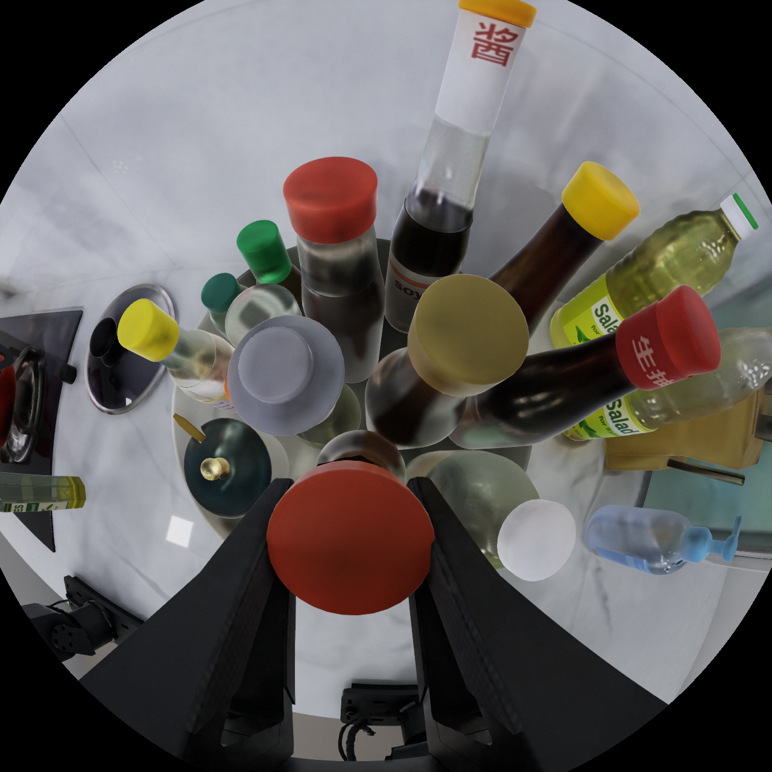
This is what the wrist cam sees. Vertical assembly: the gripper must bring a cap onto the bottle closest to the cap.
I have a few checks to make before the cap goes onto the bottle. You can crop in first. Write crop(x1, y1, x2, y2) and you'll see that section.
crop(270, 420, 490, 640)
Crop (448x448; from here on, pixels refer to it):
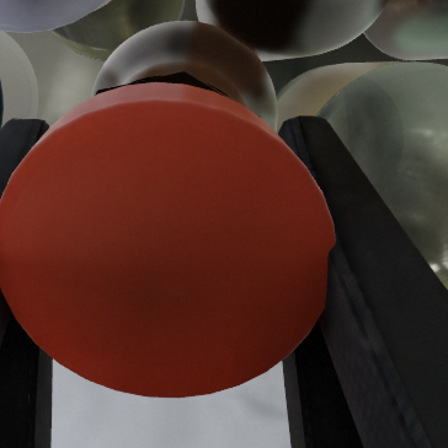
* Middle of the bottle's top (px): (166, 183)
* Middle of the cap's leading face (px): (164, 215)
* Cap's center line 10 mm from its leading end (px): (165, 253)
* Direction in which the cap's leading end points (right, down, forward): [-0.13, 0.11, 0.99]
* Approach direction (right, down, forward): [-0.06, 0.23, 0.97]
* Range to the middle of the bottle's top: 6.7 cm
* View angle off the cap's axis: 21°
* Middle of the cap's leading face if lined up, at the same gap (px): (165, 187)
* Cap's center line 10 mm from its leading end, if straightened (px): (158, 241)
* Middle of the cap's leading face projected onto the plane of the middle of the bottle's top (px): (165, 211)

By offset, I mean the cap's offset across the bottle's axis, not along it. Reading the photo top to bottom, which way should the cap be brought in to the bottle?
Toward the top

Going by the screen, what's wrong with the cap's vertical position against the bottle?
It's low

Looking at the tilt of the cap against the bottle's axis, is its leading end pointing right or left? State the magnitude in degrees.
Left, 4°

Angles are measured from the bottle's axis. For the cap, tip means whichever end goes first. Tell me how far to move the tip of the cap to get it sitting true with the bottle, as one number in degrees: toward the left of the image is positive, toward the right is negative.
-4°

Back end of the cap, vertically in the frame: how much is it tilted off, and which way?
7°, down

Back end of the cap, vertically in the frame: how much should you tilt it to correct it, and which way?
7°, up
